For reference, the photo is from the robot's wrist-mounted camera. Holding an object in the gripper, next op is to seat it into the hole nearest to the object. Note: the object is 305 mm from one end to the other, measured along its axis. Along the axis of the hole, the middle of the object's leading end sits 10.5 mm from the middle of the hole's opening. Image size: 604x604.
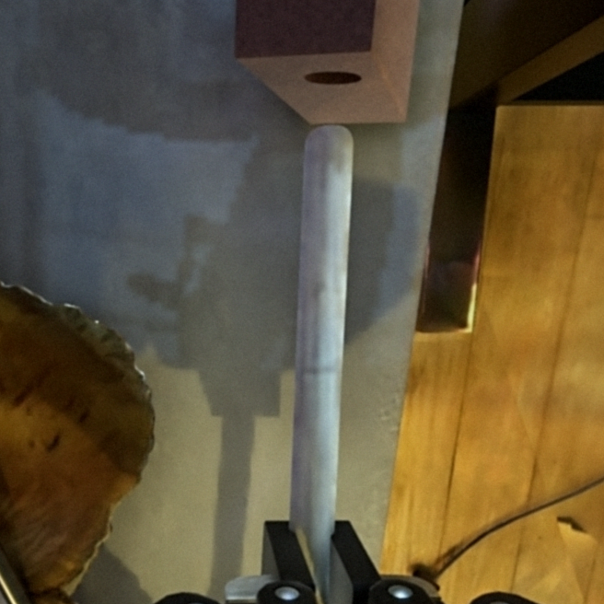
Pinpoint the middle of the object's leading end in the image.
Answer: (329, 127)

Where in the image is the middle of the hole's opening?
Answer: (332, 78)

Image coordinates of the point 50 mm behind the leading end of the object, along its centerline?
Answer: (321, 346)

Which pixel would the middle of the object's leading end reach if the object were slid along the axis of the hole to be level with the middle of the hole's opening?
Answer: (334, 75)

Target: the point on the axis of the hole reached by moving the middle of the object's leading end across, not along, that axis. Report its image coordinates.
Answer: (328, 129)

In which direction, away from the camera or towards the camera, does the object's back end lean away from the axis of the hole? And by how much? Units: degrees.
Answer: Towards, 9°

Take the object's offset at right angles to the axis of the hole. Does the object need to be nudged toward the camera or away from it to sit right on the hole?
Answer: Away from it

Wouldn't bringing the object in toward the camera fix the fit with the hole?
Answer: No

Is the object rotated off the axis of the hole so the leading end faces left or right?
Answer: Left

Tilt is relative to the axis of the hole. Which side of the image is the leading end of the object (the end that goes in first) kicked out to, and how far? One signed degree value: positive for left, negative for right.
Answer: 3°
